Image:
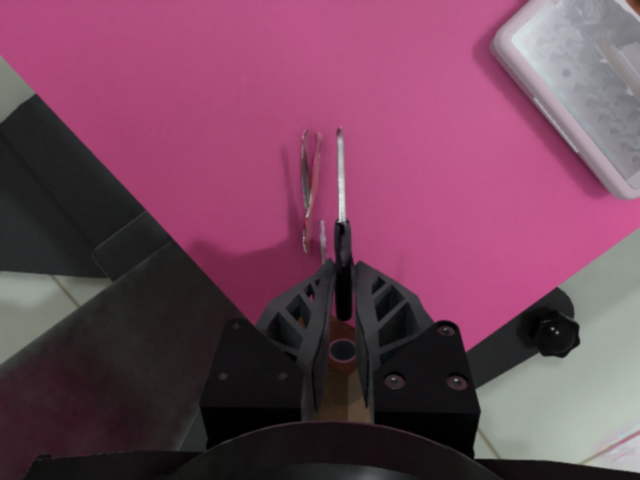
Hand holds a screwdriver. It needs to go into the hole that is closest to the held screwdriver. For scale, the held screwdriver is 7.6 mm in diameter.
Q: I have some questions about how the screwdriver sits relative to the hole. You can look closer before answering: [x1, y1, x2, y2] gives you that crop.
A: [260, 230, 440, 410]
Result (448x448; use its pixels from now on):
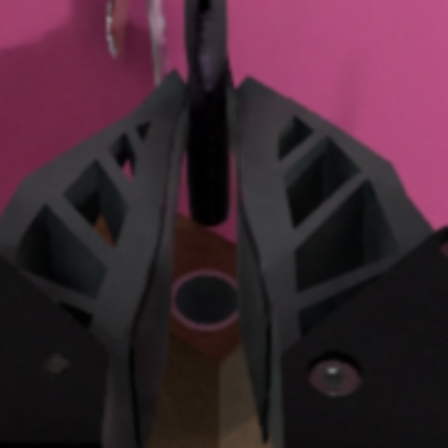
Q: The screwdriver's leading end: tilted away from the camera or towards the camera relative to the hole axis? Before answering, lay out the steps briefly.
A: If it were straight, the screwdriver would be seen about 45° from end-on
It's seen about 50° from end-on
Its tail end leans 50 - 45 = 5° away from the camera, so its leading end points towards the camera
Answer: Towards
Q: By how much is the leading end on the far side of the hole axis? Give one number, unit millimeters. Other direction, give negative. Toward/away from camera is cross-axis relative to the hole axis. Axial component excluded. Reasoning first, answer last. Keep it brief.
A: Leading end at [210, 215], hole at [206, 299]
Gap along the axis ≈ 23.2 mm
Pushed straight in, it lands at [210, 306]
Its miss has a component of 6.6 px towards the camera
Scale that way ≈ 4.2 px/mm
Offset = 6.6 / 4.2 = 1.6 mm
Answer: -1.6
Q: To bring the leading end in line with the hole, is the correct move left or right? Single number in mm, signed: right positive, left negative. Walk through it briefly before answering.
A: Leading end at [210, 215], hole at [206, 299]
Gap along the axis ≈ 23.2 mm
Pushed straight in, it lands at [210, 306]
Its miss has a component of 3.9 px right
Scale that way ≈ 5.44 px/mm
Offset = 3.9 / 5.44 = 0.7 mm
Answer: -0.7
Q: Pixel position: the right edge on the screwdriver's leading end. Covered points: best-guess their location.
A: [230, 215]
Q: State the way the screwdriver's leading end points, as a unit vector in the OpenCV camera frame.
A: [0.05, 0.85, 0.52]
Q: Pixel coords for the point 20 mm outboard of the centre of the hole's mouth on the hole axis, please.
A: [206, 222]
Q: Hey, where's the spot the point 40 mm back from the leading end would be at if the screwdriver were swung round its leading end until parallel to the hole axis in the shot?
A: [209, 29]
